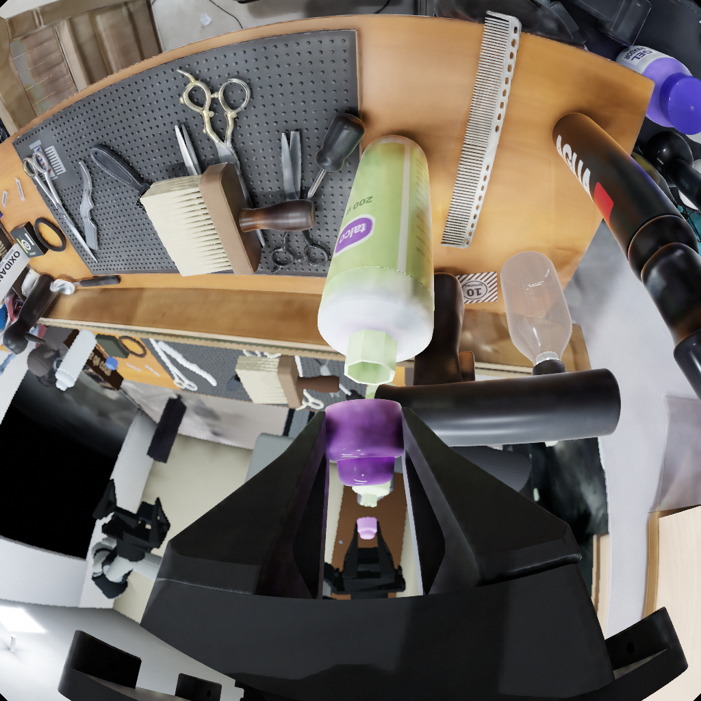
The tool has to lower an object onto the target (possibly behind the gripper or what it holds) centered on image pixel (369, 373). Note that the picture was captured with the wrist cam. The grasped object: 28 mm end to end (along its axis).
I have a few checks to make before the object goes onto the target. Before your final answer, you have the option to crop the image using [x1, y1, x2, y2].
[180, 290, 470, 580]
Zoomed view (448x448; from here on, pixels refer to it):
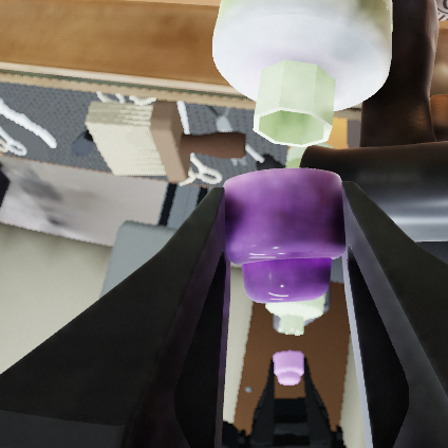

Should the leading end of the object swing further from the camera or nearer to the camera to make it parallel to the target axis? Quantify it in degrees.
further, 9.7°

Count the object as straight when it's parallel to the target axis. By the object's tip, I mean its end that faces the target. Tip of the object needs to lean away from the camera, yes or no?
Yes

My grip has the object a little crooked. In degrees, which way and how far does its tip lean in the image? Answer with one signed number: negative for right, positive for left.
11.0°

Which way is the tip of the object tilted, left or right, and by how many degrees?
Left, 11.0 degrees

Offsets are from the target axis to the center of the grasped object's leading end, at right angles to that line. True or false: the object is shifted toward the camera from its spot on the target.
True

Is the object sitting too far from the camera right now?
No
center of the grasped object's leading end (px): (282, 181)
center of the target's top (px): (291, 128)
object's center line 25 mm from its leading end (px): (288, 289)
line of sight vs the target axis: 61.6°
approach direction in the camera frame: [0.14, -0.84, 0.53]
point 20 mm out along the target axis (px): (282, 197)
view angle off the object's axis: 77.3°
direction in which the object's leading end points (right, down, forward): [-0.05, -0.92, 0.38]
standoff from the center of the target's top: 20.5 mm
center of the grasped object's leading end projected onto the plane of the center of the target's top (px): (292, 105)
